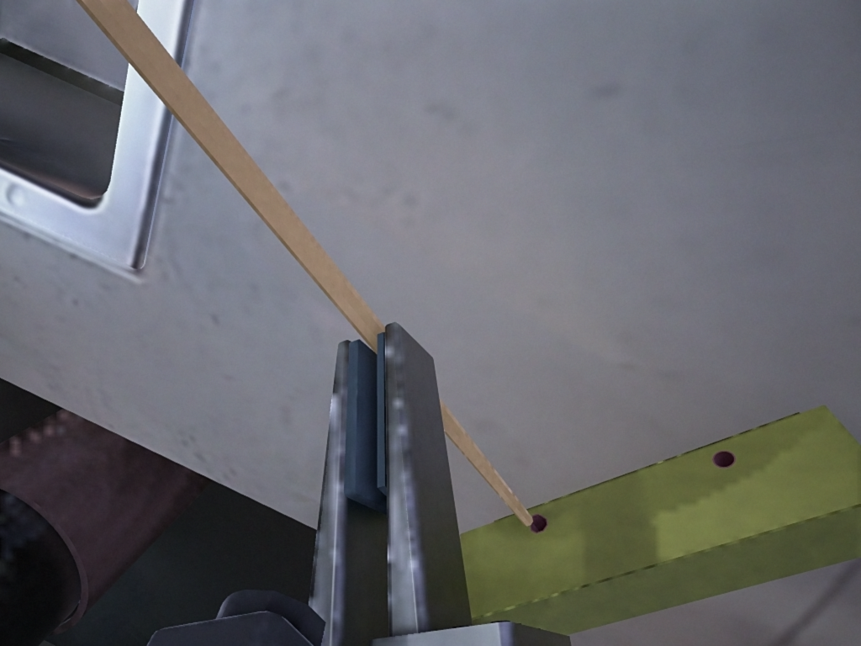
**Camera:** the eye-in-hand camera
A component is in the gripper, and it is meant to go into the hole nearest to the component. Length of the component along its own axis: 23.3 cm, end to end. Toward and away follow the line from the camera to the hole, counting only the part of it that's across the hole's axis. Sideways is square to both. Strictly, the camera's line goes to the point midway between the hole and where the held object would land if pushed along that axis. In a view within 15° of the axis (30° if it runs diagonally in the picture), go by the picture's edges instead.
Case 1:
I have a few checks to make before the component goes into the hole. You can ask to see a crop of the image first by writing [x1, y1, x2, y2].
[470, 480, 570, 580]
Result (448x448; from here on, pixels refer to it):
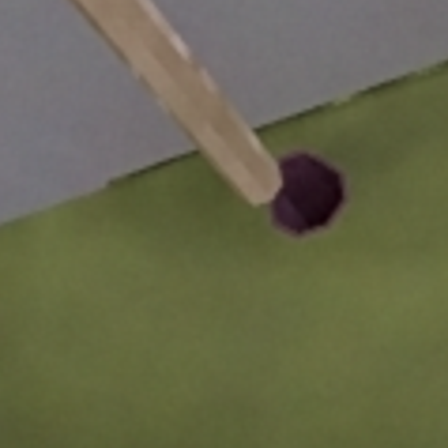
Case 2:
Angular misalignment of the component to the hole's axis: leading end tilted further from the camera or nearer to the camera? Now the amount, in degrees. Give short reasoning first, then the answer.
Leading end at (258, 176)
20 mm back along its center line: (174, 73)
If it were straight, that would be at (156, 51)
The difference has a component of 26.7 px nearer to the camera
At about 8.62 px/mm, that's 26.7 / 8.62 = 3.1 mm
Its rear end leans asin(3.1 / 20) = 9° that way, so its leading end points further from the camera
So: further, 9°
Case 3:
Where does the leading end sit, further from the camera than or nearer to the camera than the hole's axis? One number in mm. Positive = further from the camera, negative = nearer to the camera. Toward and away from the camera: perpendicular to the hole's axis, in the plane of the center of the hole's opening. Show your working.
Leading end at (258, 176), hole at (306, 190)
Gap along the axis ≈ 6.4 mm
Pushed straight in, it lands at (289, 214)
Its miss has a component of 6.7 px nearer to the camera
Scale that way ≈ 8.88 px/mm
Offset = 6.7 / 8.88 = 0.8 mm
So: -0.8
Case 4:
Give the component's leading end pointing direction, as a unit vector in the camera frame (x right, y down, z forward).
[0.47, 0.67, 0.58]
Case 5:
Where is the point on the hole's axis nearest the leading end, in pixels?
(276, 152)
